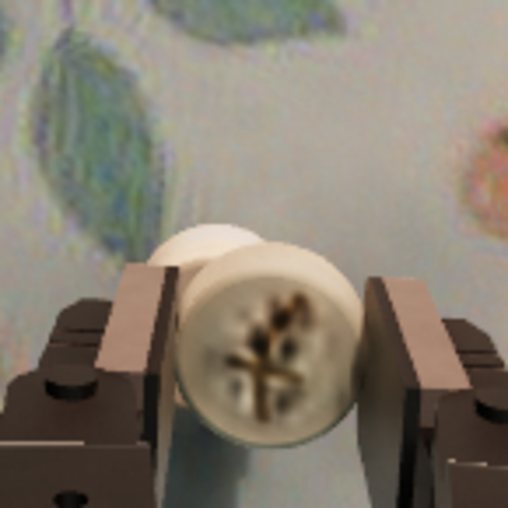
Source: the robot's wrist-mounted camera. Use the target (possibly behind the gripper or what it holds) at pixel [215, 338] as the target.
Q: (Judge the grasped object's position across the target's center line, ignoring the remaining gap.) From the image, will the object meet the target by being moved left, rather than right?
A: Yes
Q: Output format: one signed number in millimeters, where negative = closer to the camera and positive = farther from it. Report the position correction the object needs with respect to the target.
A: 7
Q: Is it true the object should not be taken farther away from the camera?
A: No
